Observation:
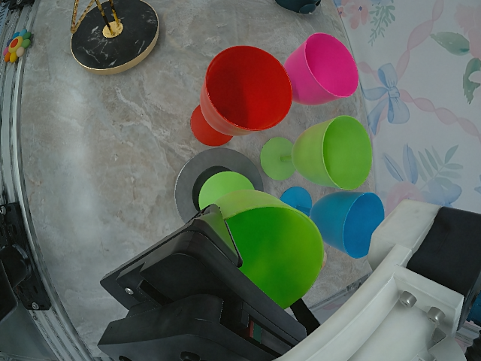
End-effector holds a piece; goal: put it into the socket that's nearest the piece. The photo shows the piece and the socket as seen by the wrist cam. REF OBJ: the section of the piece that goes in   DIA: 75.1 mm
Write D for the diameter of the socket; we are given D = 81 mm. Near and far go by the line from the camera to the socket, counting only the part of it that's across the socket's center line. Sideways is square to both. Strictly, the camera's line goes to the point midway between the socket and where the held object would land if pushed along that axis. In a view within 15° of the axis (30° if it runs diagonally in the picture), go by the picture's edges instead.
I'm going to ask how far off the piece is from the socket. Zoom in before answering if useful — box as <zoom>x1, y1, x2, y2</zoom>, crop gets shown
<zoom>150, 110, 370, 330</zoom>
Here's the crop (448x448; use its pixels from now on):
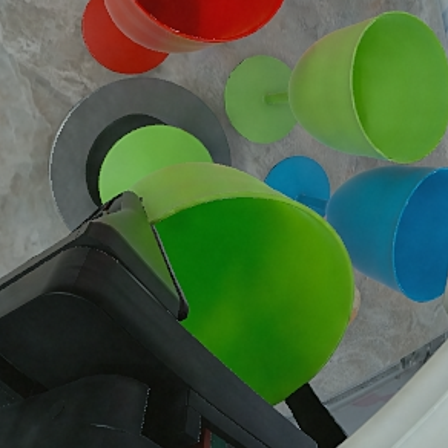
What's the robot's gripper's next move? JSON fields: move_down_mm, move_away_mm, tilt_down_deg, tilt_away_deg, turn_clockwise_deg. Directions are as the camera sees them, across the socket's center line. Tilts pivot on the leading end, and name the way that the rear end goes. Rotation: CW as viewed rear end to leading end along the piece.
{"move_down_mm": -3.0, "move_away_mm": -5.5, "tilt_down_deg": -10, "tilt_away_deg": 4, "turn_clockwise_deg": 0}
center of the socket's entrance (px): (144, 171)
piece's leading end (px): (158, 183)
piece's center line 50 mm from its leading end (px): (170, 207)
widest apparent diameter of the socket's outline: 118 px
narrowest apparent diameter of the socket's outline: 114 px
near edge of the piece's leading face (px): (105, 157)
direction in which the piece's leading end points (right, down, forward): [-0.18, -0.17, 0.97]
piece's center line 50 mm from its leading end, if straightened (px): (182, 195)
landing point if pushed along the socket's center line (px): (149, 179)
